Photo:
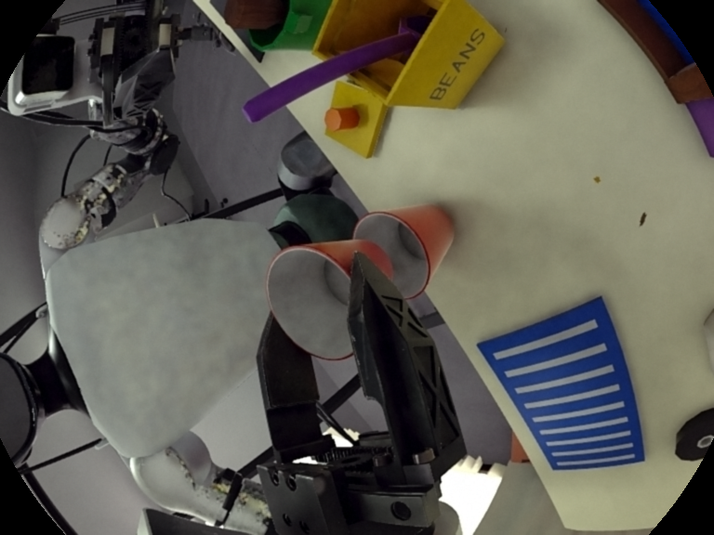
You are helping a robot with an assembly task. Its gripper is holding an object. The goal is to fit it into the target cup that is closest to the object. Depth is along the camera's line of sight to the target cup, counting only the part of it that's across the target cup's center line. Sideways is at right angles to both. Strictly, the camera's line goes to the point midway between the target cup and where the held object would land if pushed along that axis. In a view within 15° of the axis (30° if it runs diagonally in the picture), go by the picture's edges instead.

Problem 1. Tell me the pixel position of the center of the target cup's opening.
[387, 258]
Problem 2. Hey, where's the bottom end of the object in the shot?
[364, 269]
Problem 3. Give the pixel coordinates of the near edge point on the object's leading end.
[387, 253]
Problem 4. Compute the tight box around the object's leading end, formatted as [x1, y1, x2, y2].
[337, 238, 393, 298]
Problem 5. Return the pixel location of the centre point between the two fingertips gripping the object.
[315, 284]
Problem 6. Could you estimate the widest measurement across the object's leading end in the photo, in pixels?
63 px
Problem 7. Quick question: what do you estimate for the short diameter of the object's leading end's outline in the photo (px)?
52 px
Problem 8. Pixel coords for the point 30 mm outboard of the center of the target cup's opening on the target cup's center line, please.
[350, 283]
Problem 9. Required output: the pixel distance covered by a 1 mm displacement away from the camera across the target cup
1.2
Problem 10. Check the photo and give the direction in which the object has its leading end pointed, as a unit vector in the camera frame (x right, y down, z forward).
[0.47, -0.31, 0.83]
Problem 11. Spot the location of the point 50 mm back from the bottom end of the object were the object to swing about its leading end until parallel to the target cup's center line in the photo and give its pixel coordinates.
[293, 316]
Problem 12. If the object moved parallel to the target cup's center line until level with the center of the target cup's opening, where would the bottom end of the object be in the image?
[374, 262]
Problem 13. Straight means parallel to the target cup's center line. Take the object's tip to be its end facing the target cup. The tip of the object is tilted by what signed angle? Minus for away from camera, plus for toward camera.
-18.5°
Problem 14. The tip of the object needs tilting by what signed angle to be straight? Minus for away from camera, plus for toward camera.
+18.5°
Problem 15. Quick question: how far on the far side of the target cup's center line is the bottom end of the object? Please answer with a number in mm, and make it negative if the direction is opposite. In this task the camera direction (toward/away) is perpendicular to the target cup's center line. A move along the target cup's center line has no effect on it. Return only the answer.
11
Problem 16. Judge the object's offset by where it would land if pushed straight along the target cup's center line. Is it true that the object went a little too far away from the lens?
Yes
